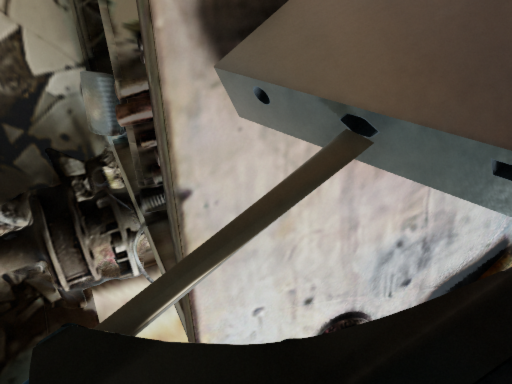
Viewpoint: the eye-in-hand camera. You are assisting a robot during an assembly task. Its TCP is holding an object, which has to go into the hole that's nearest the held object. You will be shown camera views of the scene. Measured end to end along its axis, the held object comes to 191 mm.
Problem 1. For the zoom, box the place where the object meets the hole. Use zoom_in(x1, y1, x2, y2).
zoom_in(240, 90, 420, 270)
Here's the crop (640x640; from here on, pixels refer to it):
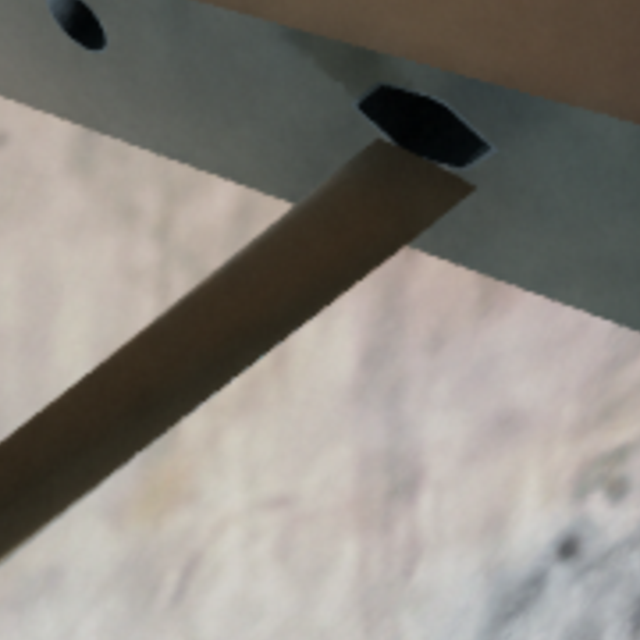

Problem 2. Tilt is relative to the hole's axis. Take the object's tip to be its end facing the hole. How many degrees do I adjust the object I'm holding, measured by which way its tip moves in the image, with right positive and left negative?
-7°

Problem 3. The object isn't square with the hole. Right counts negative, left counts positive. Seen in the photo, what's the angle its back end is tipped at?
7°

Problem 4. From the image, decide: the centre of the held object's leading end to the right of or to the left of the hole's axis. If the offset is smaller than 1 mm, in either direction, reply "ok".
Right

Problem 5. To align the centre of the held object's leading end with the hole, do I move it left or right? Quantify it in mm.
Left, 2.5 mm

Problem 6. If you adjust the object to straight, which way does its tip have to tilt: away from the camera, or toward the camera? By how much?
Away from the camera, 4 degrees

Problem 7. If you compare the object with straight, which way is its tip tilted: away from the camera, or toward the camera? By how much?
Toward the camera, 4 degrees
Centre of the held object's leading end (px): (426, 162)
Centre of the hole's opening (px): (421, 126)
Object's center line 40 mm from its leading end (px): (90, 431)
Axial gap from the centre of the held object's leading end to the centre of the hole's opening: 2.3 mm
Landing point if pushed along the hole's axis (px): (441, 145)
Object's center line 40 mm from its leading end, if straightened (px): (138, 470)
